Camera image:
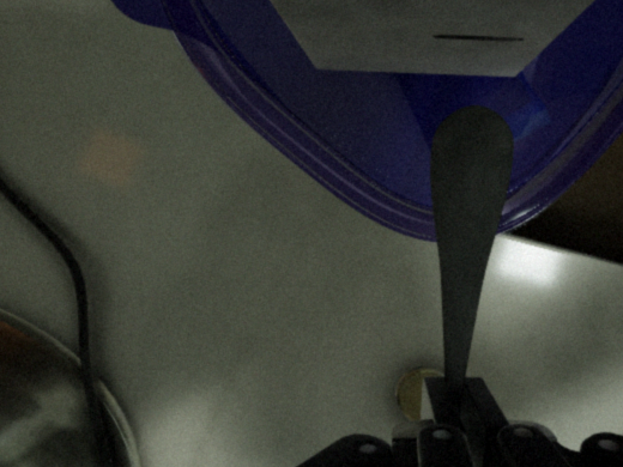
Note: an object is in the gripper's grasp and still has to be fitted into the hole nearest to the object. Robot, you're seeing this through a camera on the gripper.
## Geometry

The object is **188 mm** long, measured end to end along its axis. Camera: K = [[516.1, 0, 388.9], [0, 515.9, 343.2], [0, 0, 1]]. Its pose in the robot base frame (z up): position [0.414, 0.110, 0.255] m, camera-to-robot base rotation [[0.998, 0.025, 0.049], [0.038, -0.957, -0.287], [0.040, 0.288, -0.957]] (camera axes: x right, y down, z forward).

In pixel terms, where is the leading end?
(476, 105)
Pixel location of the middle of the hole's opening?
(478, 37)
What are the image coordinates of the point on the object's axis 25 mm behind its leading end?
(468, 204)
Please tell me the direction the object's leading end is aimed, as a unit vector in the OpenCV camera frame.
[0.03, -0.93, -0.36]
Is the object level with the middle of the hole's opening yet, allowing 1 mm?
No
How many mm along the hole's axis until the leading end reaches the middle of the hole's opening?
17 mm
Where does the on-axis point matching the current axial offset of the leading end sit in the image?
(472, 108)
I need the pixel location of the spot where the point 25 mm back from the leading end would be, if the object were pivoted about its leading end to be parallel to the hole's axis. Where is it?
(468, 204)
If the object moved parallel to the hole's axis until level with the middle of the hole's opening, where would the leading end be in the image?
(481, 31)
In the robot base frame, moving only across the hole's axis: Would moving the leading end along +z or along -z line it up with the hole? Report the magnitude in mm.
5 mm -z
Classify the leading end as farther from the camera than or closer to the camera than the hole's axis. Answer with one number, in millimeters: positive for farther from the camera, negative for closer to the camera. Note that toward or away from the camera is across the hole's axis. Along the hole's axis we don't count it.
-5
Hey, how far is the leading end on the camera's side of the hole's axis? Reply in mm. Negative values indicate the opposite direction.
5
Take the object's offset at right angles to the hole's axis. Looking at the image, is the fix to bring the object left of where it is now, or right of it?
The fix is to bring it left.
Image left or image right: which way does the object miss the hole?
Image right
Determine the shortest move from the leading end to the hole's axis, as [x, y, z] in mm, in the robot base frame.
[0.2, 0.0, -5.4]
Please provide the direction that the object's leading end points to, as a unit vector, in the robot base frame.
[-0.01, 1.00, 0.07]
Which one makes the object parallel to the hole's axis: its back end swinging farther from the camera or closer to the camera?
Closer
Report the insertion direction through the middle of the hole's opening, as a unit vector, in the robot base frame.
[0.00, 1.00, 0.00]
